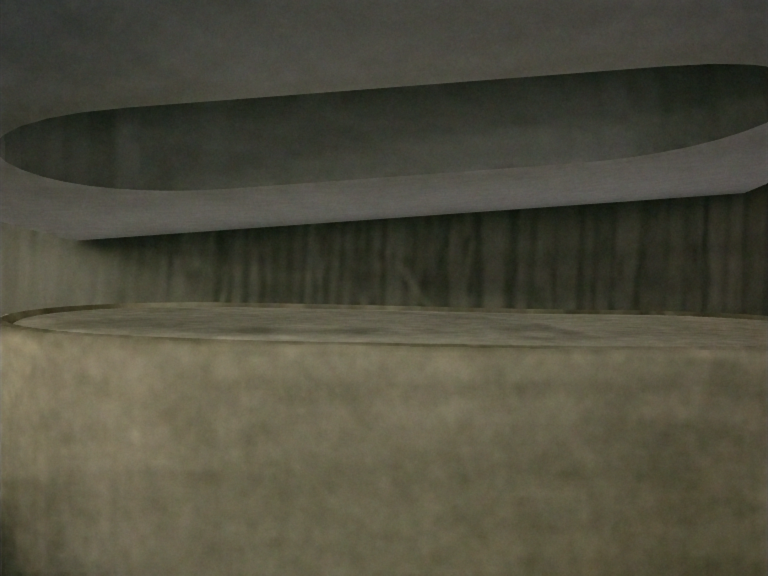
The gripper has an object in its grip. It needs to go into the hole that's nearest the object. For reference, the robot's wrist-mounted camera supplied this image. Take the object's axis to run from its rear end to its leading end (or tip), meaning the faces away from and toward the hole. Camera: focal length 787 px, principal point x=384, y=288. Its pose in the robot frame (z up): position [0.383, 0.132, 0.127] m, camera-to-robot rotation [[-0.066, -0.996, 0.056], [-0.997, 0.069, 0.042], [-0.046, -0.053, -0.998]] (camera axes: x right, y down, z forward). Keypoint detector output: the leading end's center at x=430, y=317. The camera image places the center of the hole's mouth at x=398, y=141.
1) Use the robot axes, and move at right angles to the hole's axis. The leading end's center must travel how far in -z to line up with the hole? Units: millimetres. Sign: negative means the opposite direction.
+7
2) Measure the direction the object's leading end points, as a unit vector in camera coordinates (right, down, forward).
[0.01, -1.00, -0.05]
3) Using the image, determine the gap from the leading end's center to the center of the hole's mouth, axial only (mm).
17 mm
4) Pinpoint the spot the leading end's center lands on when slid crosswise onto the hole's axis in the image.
x=410, y=319
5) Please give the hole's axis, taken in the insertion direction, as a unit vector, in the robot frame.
[1.00, 0.00, 0.00]
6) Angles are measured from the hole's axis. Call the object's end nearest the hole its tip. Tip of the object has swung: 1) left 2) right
2
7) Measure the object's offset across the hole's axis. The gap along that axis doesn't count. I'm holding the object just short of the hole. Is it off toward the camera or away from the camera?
It's off toward the camera.
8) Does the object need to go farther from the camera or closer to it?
Farther from the camera, by 7 mm.
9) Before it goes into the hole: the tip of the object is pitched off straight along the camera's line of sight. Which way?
Toward the lens
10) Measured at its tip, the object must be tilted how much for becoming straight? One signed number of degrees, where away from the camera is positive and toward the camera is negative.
+6°
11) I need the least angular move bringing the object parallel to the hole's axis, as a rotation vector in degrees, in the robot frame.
[0, 6, 5]
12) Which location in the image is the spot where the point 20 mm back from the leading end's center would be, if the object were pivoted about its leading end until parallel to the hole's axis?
x=446, y=553
